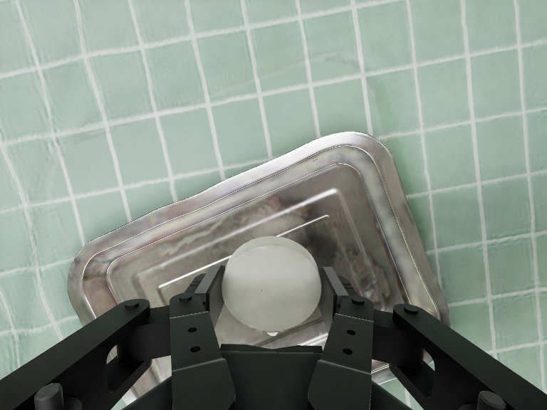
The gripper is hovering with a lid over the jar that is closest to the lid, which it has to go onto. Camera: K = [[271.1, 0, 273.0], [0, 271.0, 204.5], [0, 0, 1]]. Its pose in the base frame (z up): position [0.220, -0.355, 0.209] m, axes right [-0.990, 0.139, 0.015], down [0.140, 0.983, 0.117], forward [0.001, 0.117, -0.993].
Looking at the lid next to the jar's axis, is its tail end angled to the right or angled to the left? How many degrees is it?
left, 1 deg
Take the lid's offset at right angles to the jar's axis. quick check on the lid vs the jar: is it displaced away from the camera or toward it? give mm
toward the camera, 18.2 mm
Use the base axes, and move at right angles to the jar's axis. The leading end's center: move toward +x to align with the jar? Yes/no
yes
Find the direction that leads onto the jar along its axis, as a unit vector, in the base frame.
[0.00, 0.00, -1.00]
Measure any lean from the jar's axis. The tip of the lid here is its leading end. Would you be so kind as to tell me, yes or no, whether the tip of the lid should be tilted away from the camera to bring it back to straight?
Yes
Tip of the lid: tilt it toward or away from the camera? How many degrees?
Away, 11°
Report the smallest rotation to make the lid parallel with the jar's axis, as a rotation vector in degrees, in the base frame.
[11, -3, 0]
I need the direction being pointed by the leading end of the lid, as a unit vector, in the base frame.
[-0.05, -0.19, -0.98]
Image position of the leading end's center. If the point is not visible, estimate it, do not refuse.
[271, 278]
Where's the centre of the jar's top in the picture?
[270, 298]
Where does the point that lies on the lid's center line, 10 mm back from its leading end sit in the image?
[271, 289]
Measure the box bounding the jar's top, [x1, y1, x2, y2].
[234, 263, 307, 332]
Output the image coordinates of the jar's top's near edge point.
[270, 262]
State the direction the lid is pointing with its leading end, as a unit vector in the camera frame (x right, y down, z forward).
[0.00, -0.30, 0.95]
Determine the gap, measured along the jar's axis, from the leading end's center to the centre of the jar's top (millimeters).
13.4 mm
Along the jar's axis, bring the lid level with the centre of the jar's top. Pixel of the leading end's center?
[271, 270]
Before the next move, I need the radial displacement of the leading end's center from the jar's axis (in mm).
18.2 mm
